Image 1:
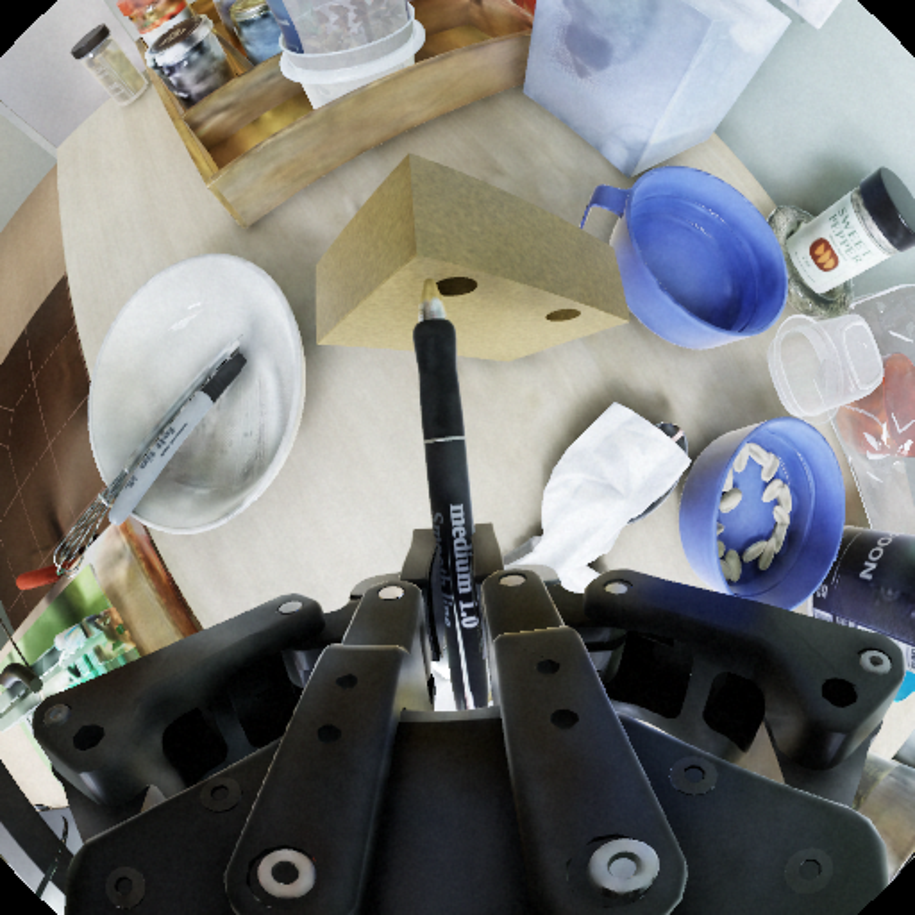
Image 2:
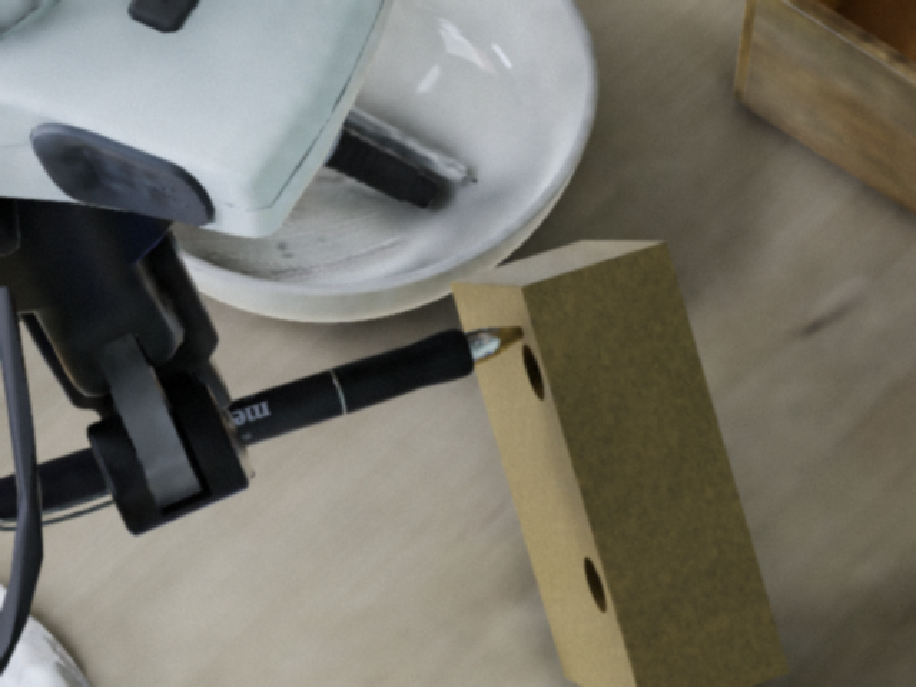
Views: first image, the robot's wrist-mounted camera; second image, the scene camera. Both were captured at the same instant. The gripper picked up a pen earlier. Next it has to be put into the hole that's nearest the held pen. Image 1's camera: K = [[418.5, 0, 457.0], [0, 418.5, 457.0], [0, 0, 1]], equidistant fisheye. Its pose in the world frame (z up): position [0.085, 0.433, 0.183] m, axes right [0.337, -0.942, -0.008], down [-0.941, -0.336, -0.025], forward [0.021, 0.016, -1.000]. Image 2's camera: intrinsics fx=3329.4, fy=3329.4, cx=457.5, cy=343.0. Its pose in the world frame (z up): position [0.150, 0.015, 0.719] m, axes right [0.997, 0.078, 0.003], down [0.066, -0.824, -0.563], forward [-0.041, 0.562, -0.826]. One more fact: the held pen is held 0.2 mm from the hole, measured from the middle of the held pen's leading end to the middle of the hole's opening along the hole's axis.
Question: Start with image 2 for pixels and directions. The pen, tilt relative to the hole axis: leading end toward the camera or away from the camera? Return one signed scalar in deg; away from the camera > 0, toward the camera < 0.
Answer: -1
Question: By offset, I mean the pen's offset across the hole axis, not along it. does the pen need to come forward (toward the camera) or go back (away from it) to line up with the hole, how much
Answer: back, 2.3 mm
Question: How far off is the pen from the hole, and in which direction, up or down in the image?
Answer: 10.0 mm up
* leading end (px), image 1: (429, 279)
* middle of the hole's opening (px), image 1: (454, 287)
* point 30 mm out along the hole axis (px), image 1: (464, 381)
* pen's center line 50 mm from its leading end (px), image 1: (445, 453)
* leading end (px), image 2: (522, 331)
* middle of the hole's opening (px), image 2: (533, 372)
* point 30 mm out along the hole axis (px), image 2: (414, 410)
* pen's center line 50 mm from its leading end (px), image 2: (322, 396)
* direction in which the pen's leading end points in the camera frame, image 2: [0.93, -0.30, 0.19]
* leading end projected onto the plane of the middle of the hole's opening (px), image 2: (522, 331)
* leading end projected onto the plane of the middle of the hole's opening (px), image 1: (429, 279)
